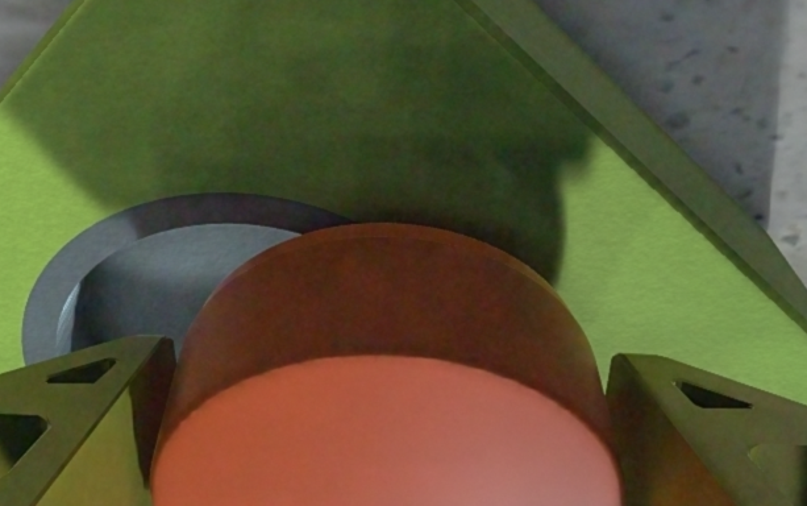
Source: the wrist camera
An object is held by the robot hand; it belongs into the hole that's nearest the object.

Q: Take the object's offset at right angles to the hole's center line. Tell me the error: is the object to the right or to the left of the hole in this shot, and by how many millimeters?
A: To the right, 18.3 millimeters
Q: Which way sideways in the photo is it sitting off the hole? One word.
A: right
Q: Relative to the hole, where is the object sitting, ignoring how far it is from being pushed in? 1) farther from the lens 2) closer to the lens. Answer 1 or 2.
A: 2
